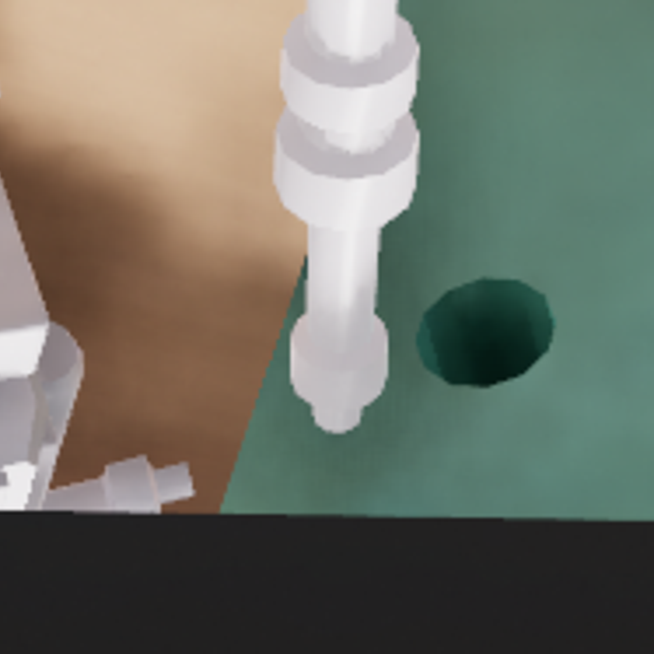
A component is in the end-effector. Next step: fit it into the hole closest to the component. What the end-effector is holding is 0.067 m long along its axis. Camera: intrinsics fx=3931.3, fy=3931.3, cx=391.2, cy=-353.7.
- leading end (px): (337, 414)
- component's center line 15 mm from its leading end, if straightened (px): (265, 192)
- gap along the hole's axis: 3.1 mm
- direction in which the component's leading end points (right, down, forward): [-0.03, 0.81, 0.58]
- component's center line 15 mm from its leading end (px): (345, 173)
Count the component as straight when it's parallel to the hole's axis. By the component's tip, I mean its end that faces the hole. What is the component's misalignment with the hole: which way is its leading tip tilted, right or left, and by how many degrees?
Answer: Left, 14 degrees
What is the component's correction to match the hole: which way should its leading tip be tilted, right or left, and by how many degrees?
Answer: Right, 14 degrees
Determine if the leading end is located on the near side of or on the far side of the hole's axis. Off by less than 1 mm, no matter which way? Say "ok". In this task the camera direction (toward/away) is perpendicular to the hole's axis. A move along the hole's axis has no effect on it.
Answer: near side
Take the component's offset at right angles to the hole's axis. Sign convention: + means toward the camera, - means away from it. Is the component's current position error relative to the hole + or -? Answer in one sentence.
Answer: The error is +.
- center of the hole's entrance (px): (485, 331)
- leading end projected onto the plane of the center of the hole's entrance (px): (351, 458)
